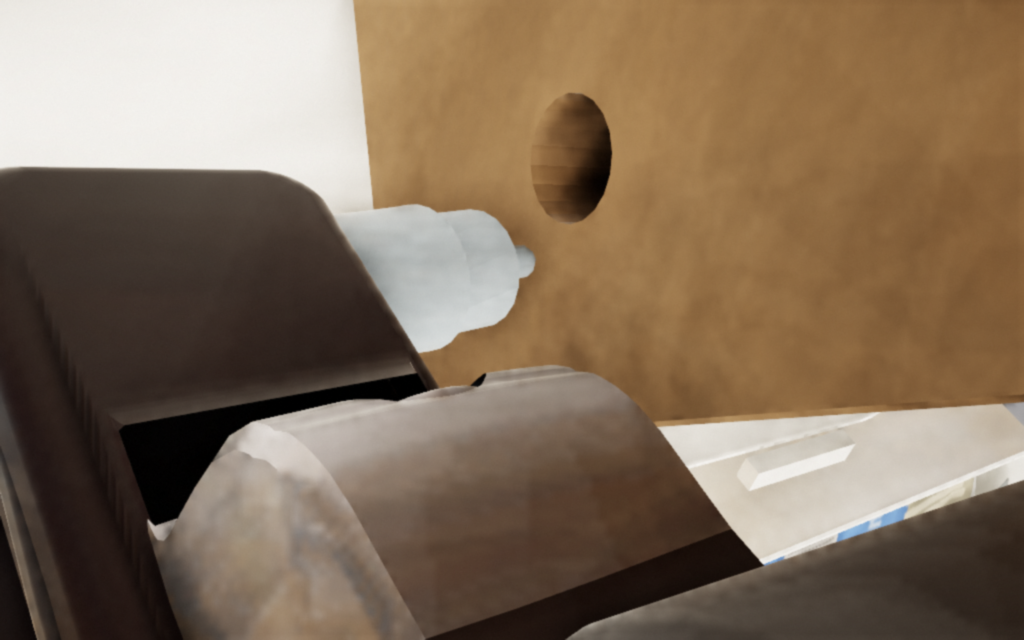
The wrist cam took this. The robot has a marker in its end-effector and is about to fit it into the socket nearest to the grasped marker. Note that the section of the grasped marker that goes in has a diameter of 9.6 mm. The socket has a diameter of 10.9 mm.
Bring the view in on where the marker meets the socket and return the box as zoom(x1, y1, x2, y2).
zoom(240, 0, 720, 480)
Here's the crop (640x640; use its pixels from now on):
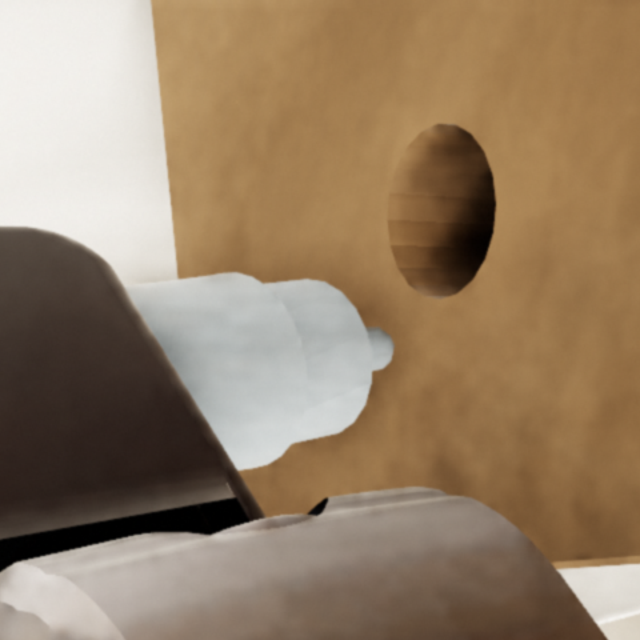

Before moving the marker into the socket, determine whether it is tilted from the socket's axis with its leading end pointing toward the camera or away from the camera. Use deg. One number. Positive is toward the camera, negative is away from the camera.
-12

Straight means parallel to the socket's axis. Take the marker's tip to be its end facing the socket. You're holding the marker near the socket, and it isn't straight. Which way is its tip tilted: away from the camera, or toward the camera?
away

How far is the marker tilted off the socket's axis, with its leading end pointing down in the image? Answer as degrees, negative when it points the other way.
-5

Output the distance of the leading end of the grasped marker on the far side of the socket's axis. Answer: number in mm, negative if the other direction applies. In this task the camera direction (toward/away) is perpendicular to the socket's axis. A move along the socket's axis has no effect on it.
2.2

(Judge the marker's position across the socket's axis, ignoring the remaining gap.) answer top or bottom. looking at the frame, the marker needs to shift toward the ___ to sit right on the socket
top

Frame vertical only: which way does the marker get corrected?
Toward the top

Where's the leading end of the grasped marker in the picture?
(386, 346)

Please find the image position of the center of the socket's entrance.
(439, 211)

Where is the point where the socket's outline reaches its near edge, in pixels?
(496, 209)

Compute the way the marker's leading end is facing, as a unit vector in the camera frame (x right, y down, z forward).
[0.68, -0.15, 0.72]

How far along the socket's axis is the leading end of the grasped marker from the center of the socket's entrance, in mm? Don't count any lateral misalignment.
2.2 mm

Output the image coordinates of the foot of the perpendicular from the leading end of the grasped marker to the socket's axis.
(410, 210)
